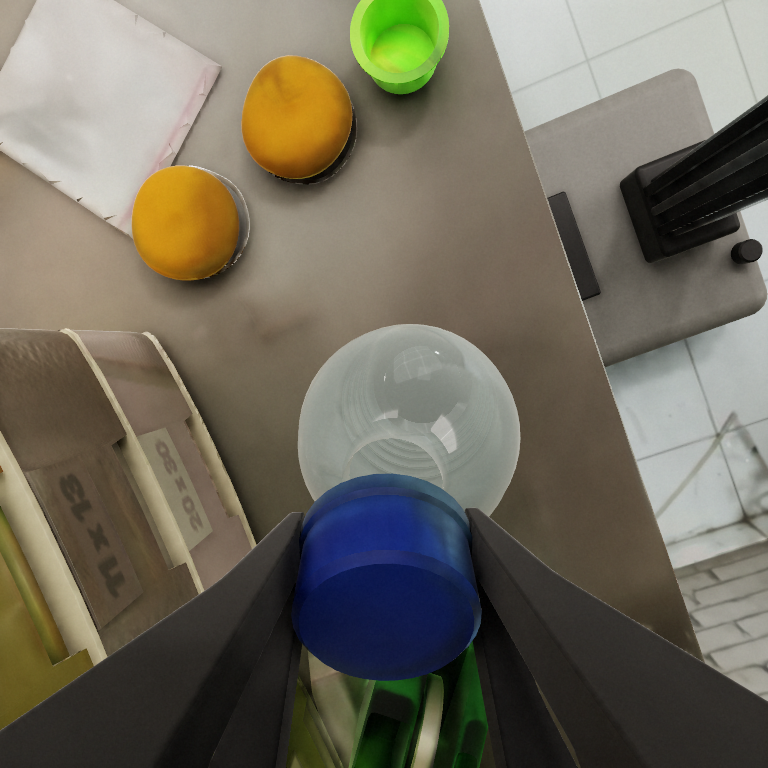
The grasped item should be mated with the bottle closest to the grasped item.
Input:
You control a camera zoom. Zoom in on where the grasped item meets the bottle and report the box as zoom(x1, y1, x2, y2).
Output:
zoom(210, 350, 530, 670)
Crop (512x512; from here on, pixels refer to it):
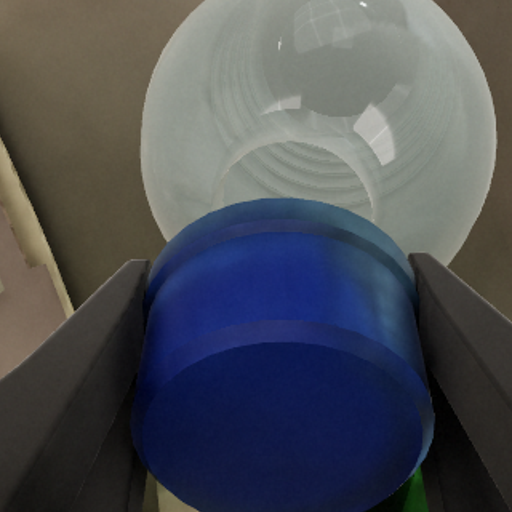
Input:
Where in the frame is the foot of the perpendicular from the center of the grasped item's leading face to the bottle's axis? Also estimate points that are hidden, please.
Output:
(275, 277)
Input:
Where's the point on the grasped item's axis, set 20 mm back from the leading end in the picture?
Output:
(282, 442)
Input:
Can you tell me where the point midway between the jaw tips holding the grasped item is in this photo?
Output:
(280, 293)
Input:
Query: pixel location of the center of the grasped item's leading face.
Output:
(281, 307)
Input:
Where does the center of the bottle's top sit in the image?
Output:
(291, 222)
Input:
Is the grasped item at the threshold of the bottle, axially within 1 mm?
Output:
No
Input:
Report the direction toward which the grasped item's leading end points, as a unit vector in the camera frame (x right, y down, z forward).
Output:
[0.00, -0.47, 0.88]
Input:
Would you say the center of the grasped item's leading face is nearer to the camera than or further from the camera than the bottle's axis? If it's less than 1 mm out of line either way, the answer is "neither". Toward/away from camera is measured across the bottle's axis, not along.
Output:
Further
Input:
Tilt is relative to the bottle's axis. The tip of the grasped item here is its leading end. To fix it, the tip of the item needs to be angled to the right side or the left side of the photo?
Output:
It needs to be angled to the right side.
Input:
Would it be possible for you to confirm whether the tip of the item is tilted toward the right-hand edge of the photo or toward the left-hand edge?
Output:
It is tilted toward the left-hand edge.
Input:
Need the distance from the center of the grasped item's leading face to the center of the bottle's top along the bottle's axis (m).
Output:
0.0249 m
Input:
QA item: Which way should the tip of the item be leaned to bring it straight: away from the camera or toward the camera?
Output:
The tip should be leaned 21° away from the camera.
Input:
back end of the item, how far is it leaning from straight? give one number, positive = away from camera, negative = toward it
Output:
+21°
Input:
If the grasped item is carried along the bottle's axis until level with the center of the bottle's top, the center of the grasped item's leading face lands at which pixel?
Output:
(296, 246)
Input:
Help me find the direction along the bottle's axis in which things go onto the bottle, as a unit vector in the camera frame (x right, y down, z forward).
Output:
[0.10, -0.09, 0.99]
